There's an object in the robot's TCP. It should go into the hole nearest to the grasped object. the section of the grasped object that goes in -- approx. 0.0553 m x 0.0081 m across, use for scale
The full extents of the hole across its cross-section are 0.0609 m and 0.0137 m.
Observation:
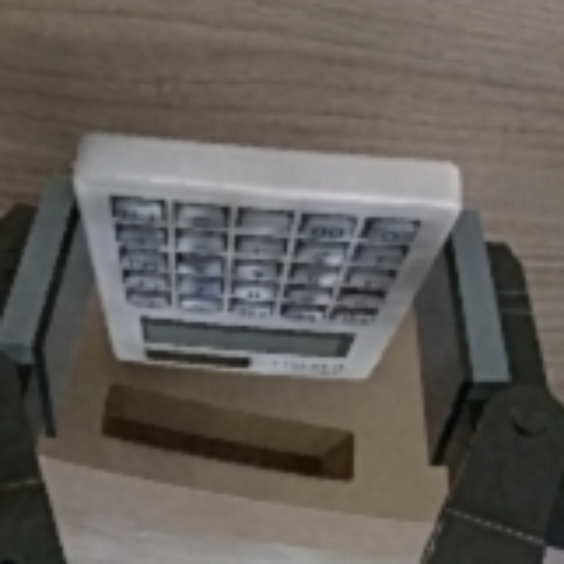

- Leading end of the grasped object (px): (242, 356)
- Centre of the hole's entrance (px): (233, 436)
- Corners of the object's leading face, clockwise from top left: (120, 327), (366, 347), (366, 381), (116, 360)
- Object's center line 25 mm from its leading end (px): (248, 319)
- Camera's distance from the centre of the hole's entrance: 22.5 cm
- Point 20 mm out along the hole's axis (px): (261, 407)
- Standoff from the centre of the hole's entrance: 20.0 mm
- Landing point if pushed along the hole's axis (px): (216, 388)
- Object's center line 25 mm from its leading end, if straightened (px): (282, 307)

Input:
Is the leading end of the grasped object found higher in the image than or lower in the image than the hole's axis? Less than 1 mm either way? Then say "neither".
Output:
Higher

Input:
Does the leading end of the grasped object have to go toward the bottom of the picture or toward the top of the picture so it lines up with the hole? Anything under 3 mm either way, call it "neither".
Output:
Down

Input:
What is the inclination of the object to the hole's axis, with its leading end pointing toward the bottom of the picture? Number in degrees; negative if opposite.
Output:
-7

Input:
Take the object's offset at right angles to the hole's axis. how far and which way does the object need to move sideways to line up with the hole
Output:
4.3 mm right

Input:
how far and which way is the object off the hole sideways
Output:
4.3 mm left

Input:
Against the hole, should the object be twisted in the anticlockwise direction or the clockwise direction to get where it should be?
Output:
clockwise

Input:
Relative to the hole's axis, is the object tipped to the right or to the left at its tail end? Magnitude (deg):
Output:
16° left
